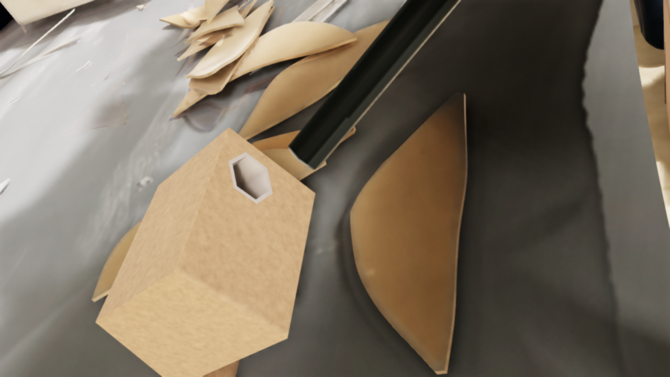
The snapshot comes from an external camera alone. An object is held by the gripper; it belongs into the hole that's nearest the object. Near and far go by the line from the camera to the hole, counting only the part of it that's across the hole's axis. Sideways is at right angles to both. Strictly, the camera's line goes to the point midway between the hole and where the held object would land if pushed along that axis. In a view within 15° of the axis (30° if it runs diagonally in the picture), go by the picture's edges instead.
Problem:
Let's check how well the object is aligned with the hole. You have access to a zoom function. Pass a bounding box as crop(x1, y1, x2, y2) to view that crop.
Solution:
crop(140, 20, 420, 300)
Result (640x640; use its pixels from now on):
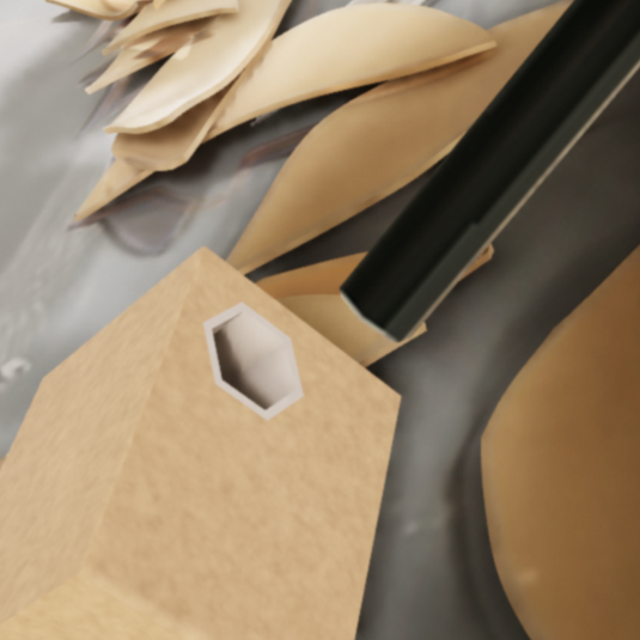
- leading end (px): [371, 317]
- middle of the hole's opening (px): [254, 360]
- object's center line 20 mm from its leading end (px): [503, 159]
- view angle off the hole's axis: 50 degrees
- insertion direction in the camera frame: [-0.70, 0.44, 0.56]
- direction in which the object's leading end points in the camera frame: [-0.63, 0.73, 0.26]
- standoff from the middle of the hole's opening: 21.3 mm
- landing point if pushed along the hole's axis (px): [237, 410]
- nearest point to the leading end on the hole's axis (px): [384, 266]
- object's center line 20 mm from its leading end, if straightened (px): [522, 213]

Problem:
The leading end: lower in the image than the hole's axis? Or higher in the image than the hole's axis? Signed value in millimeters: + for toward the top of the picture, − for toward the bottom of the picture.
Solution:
-3.4

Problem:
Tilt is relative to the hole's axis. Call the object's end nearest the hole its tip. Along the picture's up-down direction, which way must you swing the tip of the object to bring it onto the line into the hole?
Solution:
Upward

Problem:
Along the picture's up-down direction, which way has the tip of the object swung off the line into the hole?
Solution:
Downward

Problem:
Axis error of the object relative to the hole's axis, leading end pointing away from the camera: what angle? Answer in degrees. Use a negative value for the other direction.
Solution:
-20

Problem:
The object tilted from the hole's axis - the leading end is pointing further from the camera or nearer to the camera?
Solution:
nearer

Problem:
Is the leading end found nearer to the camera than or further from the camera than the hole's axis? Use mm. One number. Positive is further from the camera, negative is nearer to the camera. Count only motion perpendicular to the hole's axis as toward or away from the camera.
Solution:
-7.0
